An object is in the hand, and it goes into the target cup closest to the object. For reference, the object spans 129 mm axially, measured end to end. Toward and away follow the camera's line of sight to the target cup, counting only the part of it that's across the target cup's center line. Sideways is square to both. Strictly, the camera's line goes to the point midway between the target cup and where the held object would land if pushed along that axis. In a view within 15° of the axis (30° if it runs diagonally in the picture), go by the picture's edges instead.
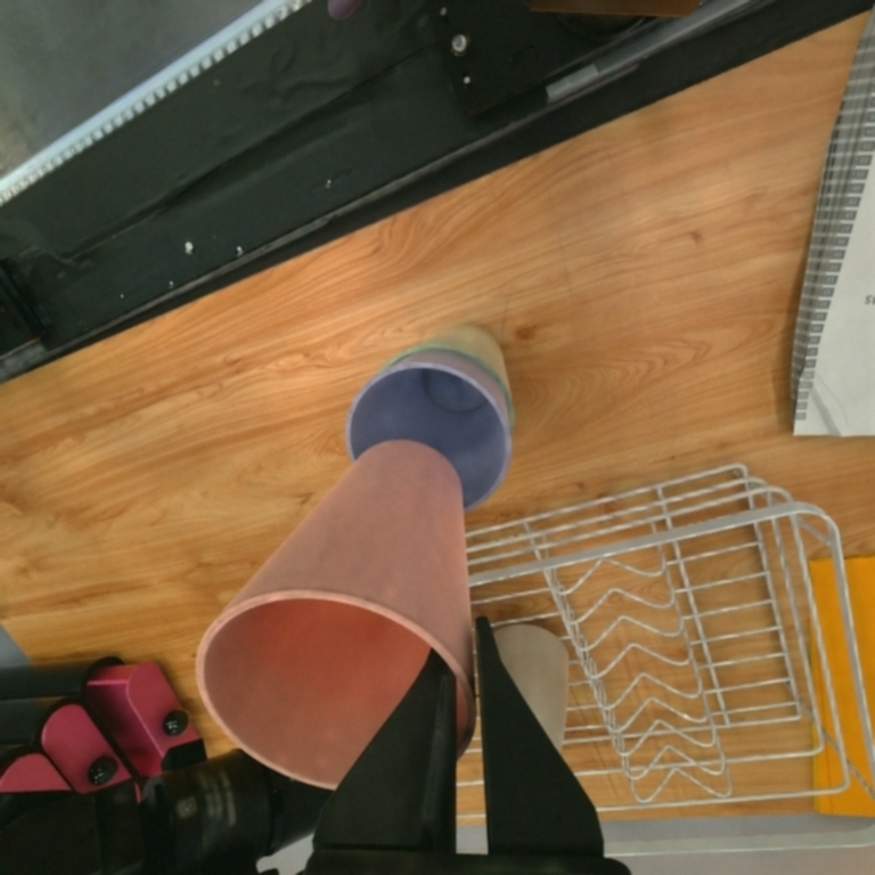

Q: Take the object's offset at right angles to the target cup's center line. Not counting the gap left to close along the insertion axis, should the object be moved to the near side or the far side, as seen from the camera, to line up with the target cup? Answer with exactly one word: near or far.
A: near

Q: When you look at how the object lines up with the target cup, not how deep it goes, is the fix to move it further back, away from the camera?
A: No

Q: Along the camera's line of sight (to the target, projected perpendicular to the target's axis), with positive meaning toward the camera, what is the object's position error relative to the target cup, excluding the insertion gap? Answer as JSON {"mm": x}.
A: {"mm": -28}

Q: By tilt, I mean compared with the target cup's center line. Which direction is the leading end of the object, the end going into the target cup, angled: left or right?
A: left
